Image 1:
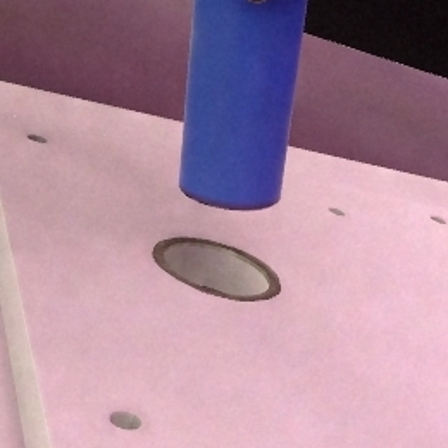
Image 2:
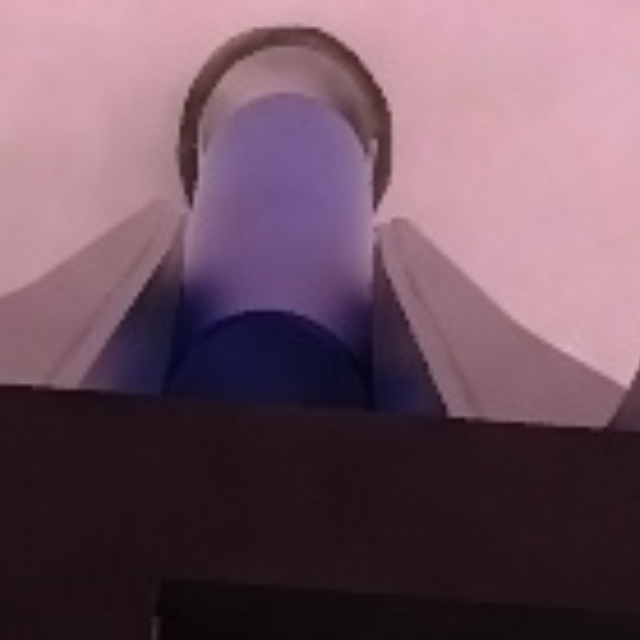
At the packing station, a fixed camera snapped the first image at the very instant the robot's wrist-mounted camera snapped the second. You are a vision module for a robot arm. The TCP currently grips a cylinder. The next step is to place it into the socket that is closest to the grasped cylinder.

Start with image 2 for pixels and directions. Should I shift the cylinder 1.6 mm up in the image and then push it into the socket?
No. Swing the cylinder's tail end 10° up in the image, pivoting on its leading end. Then make that move, and guide it straight in.

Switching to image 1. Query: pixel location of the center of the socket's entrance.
(217, 268)

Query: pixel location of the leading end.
(229, 193)

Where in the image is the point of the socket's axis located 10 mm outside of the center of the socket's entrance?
(235, 212)

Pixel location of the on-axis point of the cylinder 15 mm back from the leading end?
(240, 96)

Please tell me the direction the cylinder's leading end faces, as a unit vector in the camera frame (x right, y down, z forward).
[-0.15, 0.86, 0.49]

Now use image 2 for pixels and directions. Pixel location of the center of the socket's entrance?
(286, 145)

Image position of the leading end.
(284, 184)

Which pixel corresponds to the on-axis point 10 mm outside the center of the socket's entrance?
(286, 160)

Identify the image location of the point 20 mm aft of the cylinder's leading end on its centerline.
(278, 271)

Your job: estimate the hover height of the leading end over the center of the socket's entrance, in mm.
12.6

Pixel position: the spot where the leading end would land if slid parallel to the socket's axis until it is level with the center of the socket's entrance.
(285, 164)

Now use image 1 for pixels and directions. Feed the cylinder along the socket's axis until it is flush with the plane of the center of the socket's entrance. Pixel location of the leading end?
(208, 265)

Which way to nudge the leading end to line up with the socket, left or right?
right

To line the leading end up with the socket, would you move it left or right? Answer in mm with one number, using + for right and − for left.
1.6
